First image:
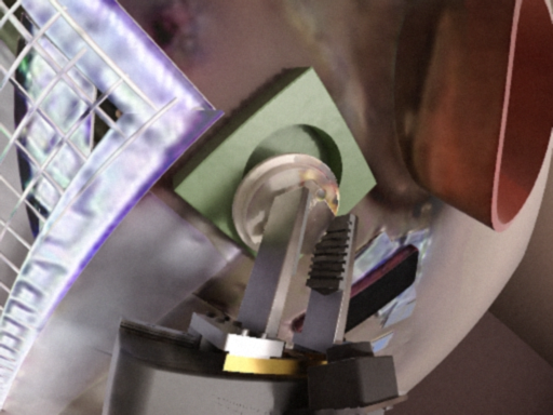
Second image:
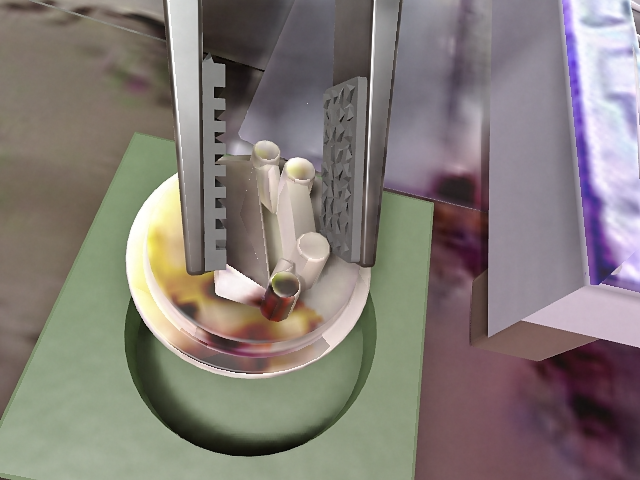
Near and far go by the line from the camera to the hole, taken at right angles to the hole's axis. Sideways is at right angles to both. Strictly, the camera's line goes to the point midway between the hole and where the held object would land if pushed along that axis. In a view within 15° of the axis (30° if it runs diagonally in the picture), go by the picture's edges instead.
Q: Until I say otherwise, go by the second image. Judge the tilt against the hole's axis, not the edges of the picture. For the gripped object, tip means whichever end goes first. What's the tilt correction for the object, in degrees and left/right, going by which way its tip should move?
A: 5° right
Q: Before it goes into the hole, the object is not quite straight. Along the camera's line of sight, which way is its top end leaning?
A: Away from the camera
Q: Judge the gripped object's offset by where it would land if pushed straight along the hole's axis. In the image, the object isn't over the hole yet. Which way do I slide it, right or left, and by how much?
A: Right, 2.0 mm
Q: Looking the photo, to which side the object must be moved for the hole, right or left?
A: Right
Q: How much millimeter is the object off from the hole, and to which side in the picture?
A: 2.0 mm to the left
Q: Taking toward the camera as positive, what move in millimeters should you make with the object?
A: 15.6 mm
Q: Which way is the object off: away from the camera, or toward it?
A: away
